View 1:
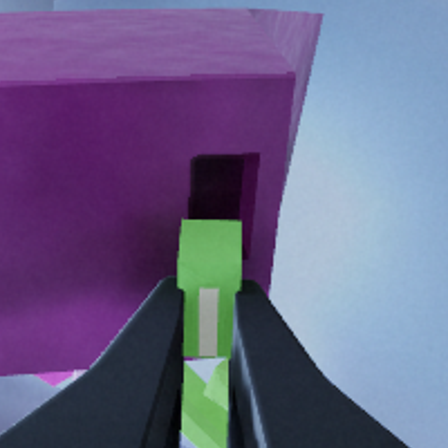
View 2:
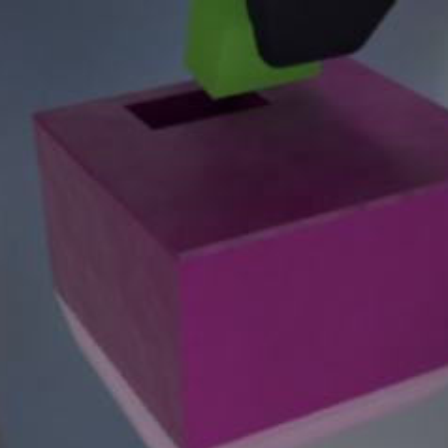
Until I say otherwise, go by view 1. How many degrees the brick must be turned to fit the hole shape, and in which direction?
3° clockwise

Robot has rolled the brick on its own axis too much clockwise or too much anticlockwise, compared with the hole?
anticlockwise

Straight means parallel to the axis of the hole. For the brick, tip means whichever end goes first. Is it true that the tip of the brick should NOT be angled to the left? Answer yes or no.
no

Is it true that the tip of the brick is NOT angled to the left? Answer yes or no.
yes

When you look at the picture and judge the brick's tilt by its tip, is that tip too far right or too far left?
The tip is too far right.

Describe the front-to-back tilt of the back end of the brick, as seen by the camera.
Leaning toward the camera

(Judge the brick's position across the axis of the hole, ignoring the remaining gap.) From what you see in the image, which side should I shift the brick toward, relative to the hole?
The right

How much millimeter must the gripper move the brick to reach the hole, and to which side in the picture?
4.5 mm to the right

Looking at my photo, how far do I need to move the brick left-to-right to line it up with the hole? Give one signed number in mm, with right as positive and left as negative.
+4.5 mm

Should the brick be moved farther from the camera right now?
No
